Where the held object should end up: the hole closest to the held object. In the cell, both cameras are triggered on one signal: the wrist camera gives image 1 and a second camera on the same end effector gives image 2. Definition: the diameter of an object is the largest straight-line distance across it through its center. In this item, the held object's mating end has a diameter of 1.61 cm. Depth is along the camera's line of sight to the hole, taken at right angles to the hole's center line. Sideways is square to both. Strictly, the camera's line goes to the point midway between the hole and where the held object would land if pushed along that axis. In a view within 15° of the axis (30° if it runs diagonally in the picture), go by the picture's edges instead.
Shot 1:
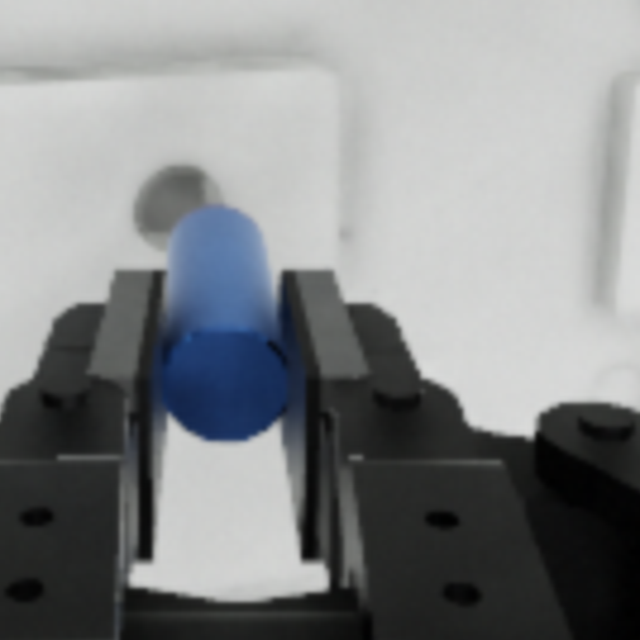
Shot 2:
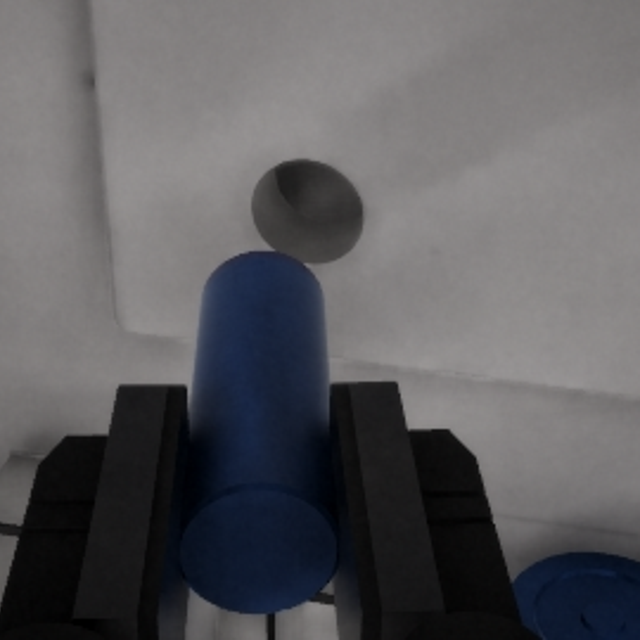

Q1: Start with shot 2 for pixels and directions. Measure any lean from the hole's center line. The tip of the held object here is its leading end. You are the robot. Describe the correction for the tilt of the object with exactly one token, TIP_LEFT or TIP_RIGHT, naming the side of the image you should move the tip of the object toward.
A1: TIP_RIGHT

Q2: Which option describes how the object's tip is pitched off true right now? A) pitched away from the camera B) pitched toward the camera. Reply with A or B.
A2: A
